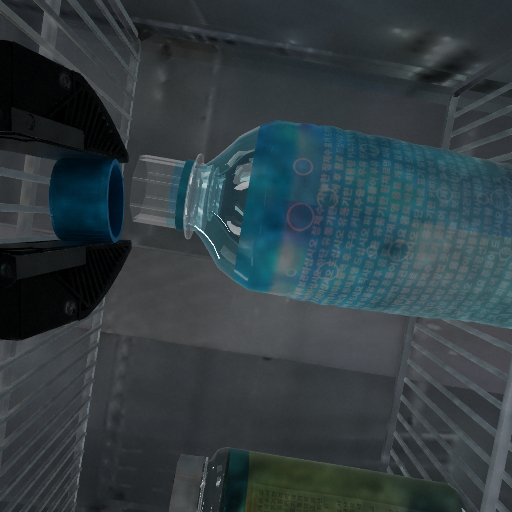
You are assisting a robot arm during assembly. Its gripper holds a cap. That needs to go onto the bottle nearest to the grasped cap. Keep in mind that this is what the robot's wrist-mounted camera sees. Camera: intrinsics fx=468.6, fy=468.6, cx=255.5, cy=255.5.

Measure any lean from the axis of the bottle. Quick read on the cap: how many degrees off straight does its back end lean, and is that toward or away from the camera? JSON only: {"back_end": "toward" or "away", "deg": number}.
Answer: {"back_end": "toward", "deg": 5}
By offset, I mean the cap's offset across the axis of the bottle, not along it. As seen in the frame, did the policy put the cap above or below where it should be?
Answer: Below
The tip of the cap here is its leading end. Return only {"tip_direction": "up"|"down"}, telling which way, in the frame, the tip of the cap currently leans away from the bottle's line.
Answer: {"tip_direction": "up"}
